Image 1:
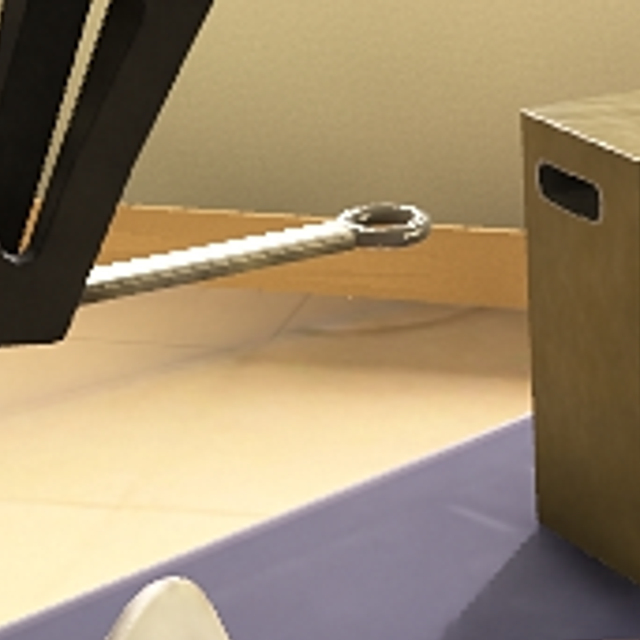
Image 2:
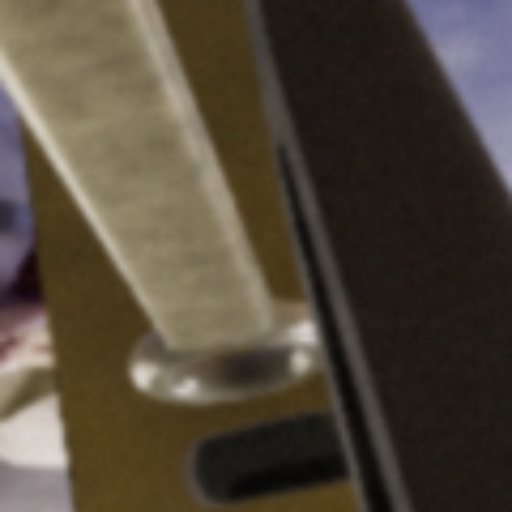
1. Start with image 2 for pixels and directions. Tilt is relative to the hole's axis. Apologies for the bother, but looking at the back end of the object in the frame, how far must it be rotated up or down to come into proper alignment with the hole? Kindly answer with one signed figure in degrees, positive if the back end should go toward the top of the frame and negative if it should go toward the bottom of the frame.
-2°
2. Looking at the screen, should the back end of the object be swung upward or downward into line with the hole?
downward
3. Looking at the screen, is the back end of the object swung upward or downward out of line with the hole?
upward
